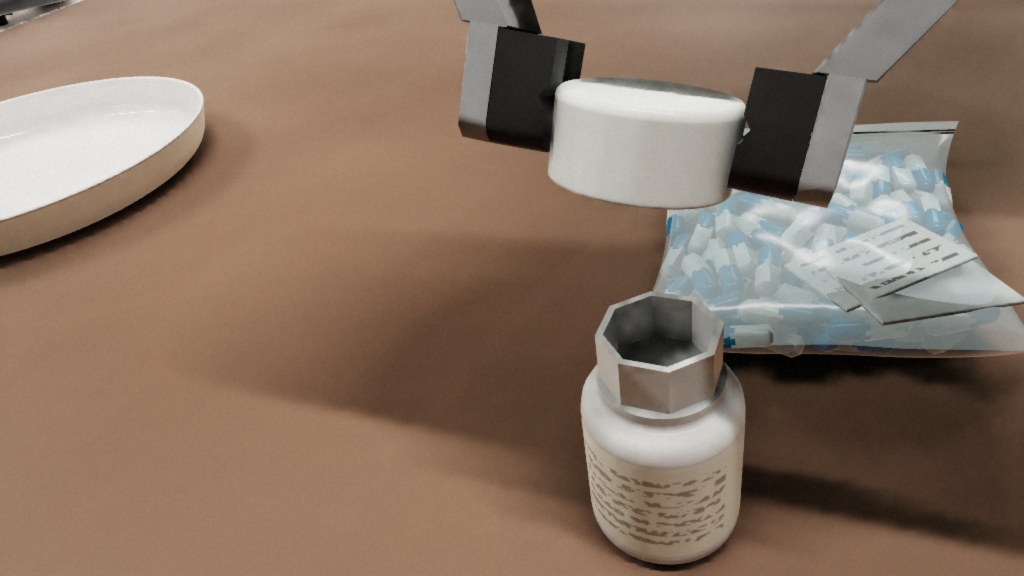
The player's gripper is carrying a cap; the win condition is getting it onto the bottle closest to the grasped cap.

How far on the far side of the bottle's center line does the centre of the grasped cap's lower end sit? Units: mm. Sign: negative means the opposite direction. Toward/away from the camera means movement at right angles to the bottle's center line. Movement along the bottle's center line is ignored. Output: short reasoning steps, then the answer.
Leading end at [637, 181], bottle at [658, 329]
Gap along the axis ≈ 33.1 mm
Pushed straight on, it lands at [645, 337]
Its miss has a component of 7.6 px towards the camera
Scale that way ≈ 3.39 px/mm
Offset = 7.6 / 3.39 = 2.2 mm
So: -2.2

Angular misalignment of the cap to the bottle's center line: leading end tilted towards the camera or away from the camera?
Towards

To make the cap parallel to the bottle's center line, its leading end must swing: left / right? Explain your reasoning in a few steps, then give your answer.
Leading end at [637, 181]
10 mm back along its center line: [647, 119]
If it were straight, that would be at [635, 124]
The difference has a component of 11.8 px right
At about 6.52 px/mm, that's 11.8 / 6.52 = 1.8 mm
Its tail end leans asin(1.8 / 10) = 10° that way, so its leading end points left
So: Right

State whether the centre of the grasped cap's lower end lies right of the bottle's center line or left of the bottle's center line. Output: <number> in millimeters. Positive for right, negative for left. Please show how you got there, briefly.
Leading end at [637, 181], bottle at [658, 329]
Gap along the axis ≈ 33.1 mm
Pushed straight on, it lands at [645, 337]
Its miss has a component of 14.2 px left
Scale that way ≈ 5.36 px/mm
Offset = 14.2 / 5.36 = 2.6 mm
So: -2.6

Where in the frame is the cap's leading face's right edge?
[730, 191]

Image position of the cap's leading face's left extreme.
[548, 171]

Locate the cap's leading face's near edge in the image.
[642, 208]

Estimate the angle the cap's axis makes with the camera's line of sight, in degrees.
75

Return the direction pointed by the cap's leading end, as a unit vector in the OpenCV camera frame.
[-0.07, 0.91, 0.41]

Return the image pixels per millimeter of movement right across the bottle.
5.3

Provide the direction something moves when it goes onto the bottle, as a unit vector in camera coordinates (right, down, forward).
[0.14, 0.80, 0.58]

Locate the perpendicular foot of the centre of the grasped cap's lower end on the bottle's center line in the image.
[654, 173]
